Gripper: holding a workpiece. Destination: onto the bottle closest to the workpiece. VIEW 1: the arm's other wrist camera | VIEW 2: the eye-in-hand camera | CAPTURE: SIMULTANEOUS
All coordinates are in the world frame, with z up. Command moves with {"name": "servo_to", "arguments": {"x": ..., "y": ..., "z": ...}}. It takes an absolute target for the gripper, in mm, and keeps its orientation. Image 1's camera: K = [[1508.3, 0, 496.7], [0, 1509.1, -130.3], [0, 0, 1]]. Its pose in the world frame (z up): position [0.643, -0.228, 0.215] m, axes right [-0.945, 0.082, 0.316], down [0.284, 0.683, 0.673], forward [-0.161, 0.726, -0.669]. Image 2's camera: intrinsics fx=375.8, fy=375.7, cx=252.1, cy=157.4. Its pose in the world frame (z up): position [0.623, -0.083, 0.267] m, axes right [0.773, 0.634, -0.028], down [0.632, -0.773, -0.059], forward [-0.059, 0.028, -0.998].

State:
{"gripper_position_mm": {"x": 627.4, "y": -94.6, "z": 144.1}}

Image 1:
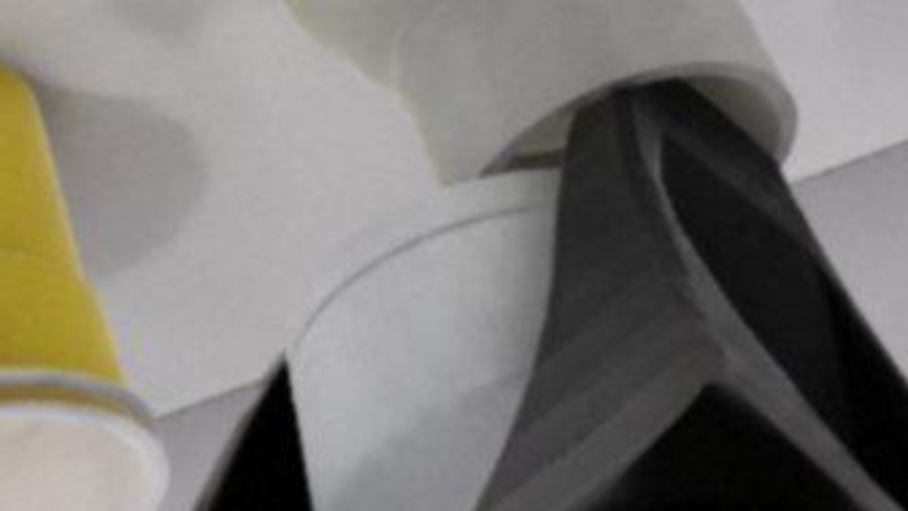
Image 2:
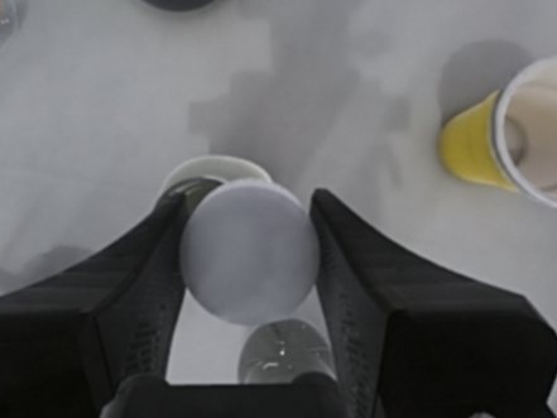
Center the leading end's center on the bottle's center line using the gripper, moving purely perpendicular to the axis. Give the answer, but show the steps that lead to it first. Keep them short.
Now at {"x": 627.4, "y": -94.6, "z": 144.1}
Move by {"x": -14.6, "y": -8.0, "z": 0.0}
x: 627.4 - 14.6 = 612.8
y: -94.6 - 8.0 = -102.6
z: 144.1 + 0.0 = 144.1
Final answer: {"name": "servo_to", "arguments": {"x": 612.8, "y": -102.6, "z": 144.1}}
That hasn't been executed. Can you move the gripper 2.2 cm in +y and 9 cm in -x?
{"name": "servo_to", "arguments": {"x": 537.4, "y": -72.6, "z": 144.1}}
